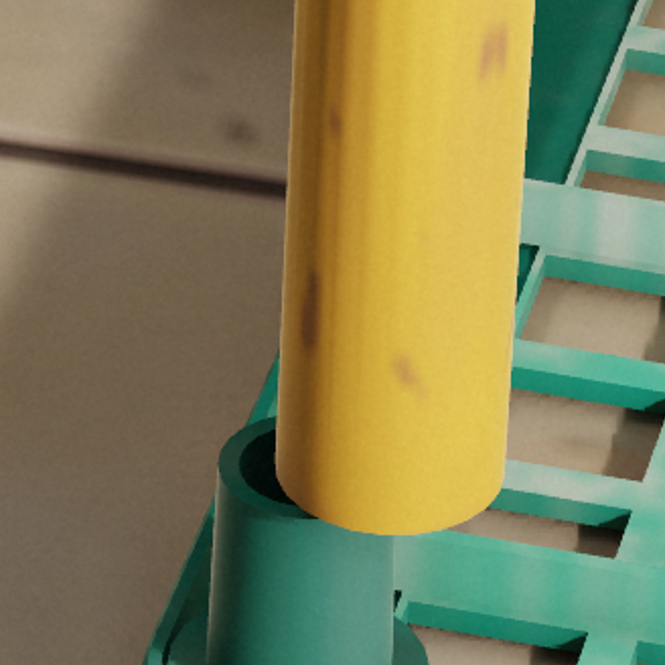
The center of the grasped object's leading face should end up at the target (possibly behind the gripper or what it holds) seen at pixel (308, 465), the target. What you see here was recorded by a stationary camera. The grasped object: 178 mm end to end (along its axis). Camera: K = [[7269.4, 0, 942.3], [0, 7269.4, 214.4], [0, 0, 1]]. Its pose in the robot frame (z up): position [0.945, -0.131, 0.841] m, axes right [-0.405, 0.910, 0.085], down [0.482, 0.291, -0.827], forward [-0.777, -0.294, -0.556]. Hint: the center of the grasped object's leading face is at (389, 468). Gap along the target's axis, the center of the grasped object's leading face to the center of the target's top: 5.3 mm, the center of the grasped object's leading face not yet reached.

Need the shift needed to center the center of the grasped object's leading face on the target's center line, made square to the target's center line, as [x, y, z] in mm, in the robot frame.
[-3.3, -9.5, 0.0]
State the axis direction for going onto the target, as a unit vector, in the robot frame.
[0.00, 0.00, -1.00]
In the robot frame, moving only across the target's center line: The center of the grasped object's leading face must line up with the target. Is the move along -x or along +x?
-x
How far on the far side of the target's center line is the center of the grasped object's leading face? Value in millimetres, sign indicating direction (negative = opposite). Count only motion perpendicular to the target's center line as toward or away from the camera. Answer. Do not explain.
-7.2
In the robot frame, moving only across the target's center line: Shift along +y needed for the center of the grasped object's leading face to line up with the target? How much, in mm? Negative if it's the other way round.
-9.5
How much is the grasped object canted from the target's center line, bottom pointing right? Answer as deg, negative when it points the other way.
0
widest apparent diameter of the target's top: 180 px
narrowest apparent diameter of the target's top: 106 px
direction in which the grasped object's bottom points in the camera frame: [-0.09, 0.84, 0.54]
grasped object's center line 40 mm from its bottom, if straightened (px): (410, 77)
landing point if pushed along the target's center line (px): (387, 518)
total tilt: 1 degree
